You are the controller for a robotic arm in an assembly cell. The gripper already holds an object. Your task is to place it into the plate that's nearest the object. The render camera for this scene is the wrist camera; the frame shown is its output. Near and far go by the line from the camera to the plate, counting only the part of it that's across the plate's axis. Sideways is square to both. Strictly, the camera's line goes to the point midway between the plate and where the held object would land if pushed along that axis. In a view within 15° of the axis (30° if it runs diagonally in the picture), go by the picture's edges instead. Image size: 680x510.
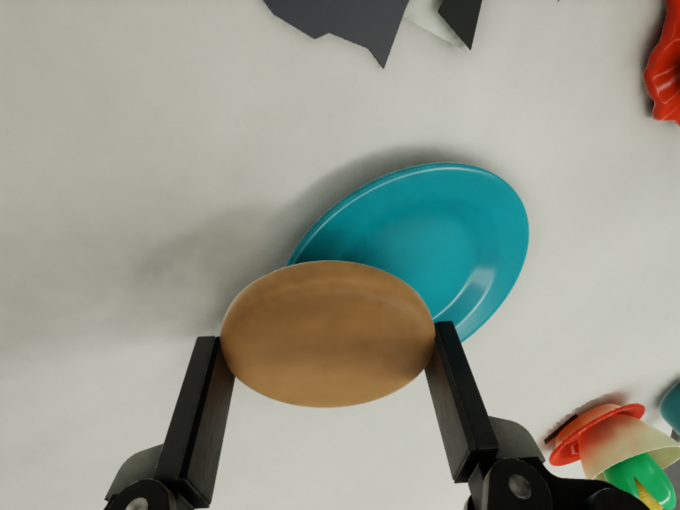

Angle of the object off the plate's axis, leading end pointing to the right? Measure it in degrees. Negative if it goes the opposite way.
15
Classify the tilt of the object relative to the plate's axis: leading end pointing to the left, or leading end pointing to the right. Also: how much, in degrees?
Right, 15°
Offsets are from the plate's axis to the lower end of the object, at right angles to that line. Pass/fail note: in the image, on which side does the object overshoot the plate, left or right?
Left
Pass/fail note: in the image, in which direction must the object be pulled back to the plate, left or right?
Right
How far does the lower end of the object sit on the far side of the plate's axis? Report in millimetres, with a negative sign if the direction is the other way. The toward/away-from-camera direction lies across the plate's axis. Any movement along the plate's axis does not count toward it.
-14.4
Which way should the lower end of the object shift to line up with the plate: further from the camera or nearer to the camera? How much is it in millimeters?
Further, 14.4 mm
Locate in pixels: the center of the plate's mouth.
(411, 294)
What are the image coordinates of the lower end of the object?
(328, 332)
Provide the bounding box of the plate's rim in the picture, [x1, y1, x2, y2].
[292, 180, 520, 372]
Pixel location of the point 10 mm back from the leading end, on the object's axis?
(329, 359)
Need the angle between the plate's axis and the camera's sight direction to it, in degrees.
51°
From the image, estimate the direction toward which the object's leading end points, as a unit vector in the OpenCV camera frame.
[-0.03, -0.63, 0.77]
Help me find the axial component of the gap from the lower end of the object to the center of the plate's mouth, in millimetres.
9.8 mm
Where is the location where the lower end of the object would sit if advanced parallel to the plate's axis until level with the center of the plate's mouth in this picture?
(321, 311)
